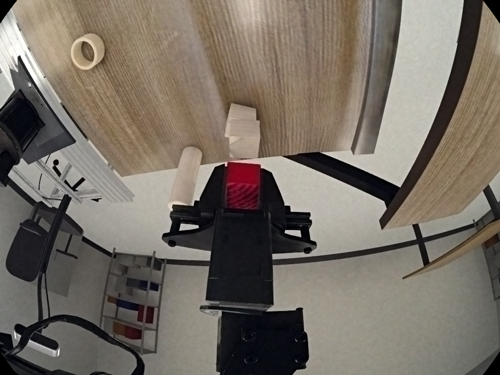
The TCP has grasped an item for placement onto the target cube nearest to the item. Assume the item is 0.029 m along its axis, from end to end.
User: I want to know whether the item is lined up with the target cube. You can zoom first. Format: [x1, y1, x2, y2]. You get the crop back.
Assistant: [200, 90, 330, 220]
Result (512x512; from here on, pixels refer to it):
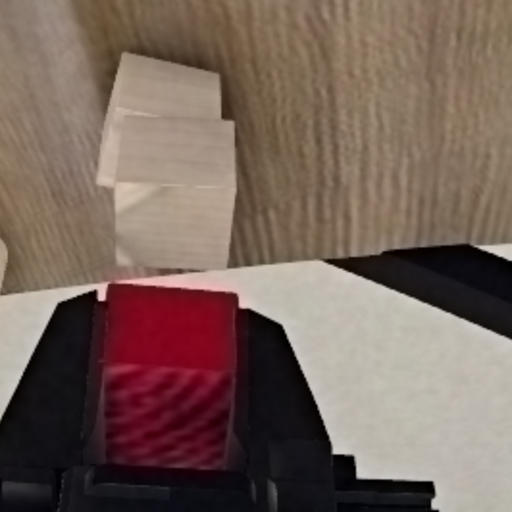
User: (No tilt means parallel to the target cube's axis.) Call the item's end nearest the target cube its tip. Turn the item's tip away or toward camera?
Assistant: toward
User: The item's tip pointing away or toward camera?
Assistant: away
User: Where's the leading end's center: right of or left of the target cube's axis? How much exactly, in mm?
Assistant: 0 mm
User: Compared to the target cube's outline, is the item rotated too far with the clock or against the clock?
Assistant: with
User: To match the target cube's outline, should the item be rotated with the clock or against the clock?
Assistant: against
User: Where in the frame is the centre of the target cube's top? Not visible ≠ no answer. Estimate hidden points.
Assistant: (173, 229)
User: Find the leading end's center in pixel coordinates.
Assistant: (168, 342)
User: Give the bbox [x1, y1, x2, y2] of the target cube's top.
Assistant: [113, 183, 237, 272]
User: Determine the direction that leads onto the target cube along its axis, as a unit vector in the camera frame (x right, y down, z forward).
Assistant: [0.01, -0.81, 0.59]
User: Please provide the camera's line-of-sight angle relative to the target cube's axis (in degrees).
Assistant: 43 degrees
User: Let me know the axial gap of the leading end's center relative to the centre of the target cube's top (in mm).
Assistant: 37 mm
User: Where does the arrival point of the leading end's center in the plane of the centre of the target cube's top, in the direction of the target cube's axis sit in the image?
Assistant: (173, 229)
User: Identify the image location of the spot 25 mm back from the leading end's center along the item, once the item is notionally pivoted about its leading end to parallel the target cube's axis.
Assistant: (163, 436)
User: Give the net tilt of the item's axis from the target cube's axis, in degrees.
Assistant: 18 degrees
